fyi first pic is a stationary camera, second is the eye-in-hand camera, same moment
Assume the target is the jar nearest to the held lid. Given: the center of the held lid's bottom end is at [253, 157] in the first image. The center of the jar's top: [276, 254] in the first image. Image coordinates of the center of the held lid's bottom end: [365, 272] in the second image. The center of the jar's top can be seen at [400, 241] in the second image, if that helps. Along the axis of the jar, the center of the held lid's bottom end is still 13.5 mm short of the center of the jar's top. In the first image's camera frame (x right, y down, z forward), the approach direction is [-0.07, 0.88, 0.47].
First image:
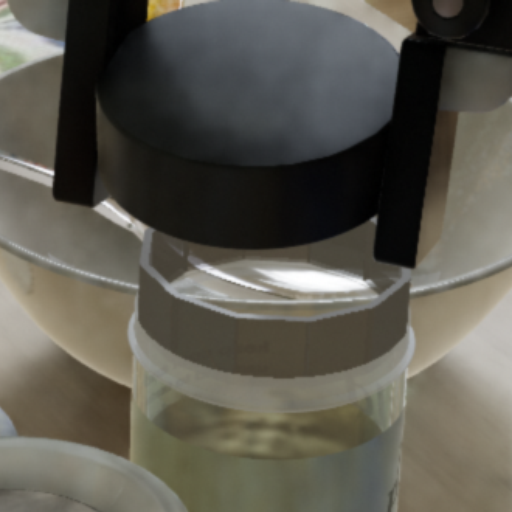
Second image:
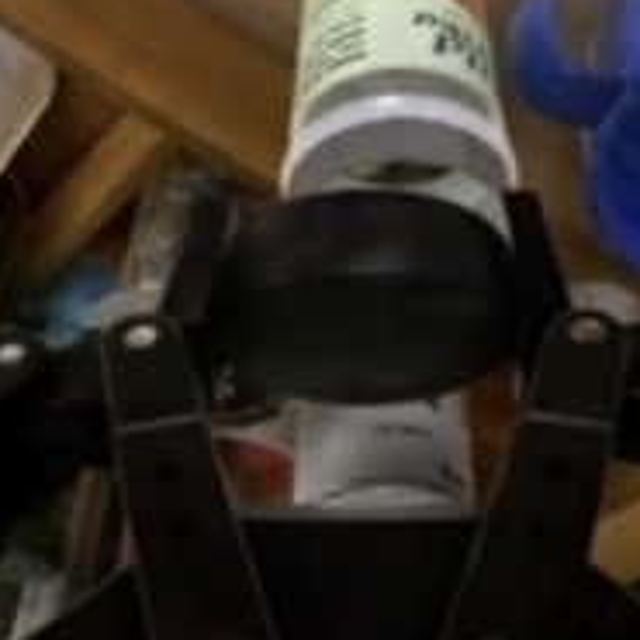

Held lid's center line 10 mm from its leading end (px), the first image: [254, 106]
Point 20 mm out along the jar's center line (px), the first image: [282, 143]
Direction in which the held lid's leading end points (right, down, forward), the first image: [-0.03, 0.80, 0.60]
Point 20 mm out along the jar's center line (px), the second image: [403, 323]
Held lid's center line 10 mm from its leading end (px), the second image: [365, 321]
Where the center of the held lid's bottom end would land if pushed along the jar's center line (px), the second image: [366, 218]
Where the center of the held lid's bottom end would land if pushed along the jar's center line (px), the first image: [250, 230]

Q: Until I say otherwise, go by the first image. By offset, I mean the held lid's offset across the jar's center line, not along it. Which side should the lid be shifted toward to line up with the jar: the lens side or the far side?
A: the lens side

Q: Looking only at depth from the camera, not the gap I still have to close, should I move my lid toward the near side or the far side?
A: Toward the near side.

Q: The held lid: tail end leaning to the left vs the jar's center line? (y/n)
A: Yes

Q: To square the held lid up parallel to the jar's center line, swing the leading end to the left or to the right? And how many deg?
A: Left, 2.2 degrees

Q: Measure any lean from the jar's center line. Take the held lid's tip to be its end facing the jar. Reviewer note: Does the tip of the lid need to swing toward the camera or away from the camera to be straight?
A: The tip needs to swing 9.1° toward the camera.

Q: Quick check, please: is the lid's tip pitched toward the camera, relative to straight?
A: No

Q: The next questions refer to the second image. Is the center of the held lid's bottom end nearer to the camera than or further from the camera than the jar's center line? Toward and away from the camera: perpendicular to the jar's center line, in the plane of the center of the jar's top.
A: Nearer
